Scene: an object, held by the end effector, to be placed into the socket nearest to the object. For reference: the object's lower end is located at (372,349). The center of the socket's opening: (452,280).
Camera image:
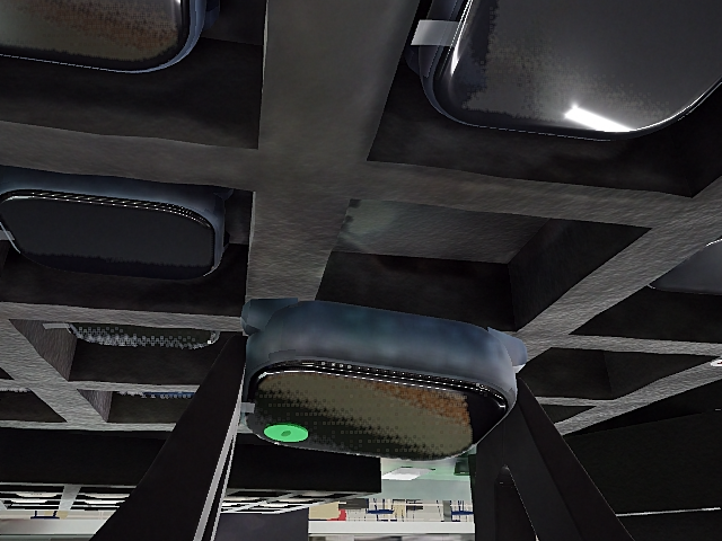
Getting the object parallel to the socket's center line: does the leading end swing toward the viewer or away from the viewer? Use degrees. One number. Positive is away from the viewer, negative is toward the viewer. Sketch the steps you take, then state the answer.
If it were straight, the object would be seen about 72° from end-on
It's seen about 61° from end-on
Its back end leans 72 - 61 = 11° toward the viewer, so its leading end points away from the viewer
So: -11
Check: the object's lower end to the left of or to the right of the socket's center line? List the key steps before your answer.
Leading end at (372,349), socket at (452,280)
Gap along the axis ≈ 20.1 mm
Pushed straight in, it lands at (370,253)
Its miss has a component of 79.9 px to the left
Scale that way ≈ 4.75 px/mm
Offset = 79.9 / 4.75 = 16.8 mm
So: left
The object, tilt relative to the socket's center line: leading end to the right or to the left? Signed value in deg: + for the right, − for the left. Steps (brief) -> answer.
Leading end at (372,349)
10 mm back along its center line: (371,399)
If it were straight, that would be at (374,403)
The difference has a component of 2.1 px to the left
At about 5.64 px/mm, that's 2.1 / 5.64 = 0.4 mm
Its back end leans asin(0.4 / 10) = 2° that way, so its leading end points to the right
So: 2
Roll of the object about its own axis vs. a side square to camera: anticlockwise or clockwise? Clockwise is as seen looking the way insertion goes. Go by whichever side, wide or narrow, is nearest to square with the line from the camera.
clockwise
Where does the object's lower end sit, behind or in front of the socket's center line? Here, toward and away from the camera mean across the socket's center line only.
in front
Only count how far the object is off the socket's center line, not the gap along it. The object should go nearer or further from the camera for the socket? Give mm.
Further, 15.9 mm.
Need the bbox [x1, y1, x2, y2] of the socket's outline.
[304, 195, 654, 332]
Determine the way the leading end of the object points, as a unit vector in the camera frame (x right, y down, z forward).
[0.04, -0.80, 0.60]
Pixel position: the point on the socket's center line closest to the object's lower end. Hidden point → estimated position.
(460,369)
